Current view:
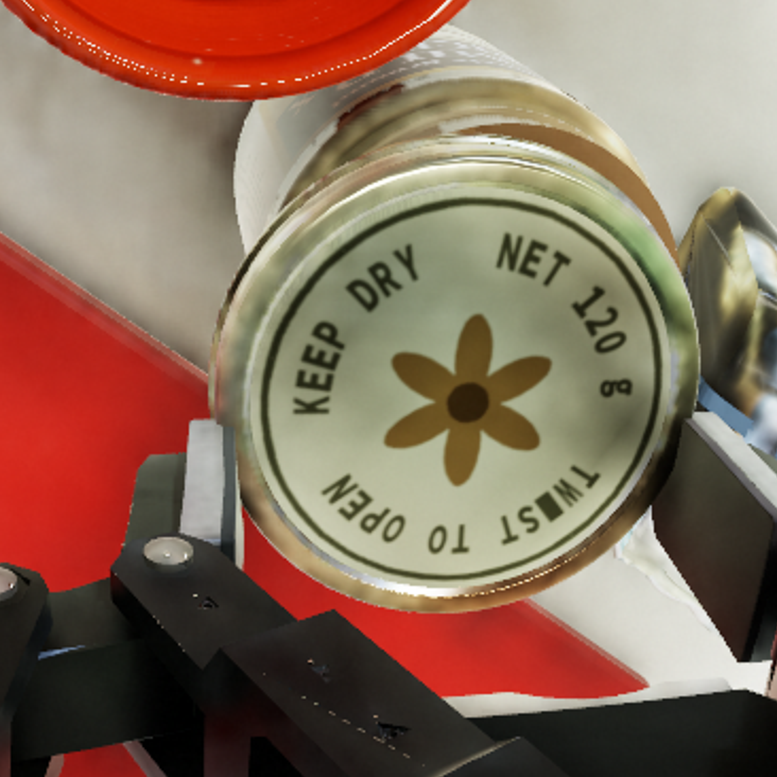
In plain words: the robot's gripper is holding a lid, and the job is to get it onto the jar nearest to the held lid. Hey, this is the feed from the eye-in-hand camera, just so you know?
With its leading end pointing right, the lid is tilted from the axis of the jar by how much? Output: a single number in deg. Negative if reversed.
3

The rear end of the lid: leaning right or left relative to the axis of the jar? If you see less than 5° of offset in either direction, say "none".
none

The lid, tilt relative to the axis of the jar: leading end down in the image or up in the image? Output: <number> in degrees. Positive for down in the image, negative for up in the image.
5

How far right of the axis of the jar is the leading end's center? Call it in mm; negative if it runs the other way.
-10.7

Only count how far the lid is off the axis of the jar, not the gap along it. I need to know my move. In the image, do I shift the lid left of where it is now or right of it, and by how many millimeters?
Right of it, 10.7 mm

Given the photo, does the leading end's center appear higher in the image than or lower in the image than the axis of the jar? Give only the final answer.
lower

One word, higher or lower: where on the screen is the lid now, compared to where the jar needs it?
lower
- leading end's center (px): (456, 381)
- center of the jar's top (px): (496, 323)
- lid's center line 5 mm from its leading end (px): (463, 394)
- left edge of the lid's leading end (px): (207, 376)
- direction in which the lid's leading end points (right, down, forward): [0.06, -0.35, 0.94]
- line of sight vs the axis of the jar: 30°
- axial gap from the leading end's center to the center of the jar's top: 16.6 mm
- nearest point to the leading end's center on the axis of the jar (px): (526, 369)
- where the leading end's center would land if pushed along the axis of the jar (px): (431, 333)
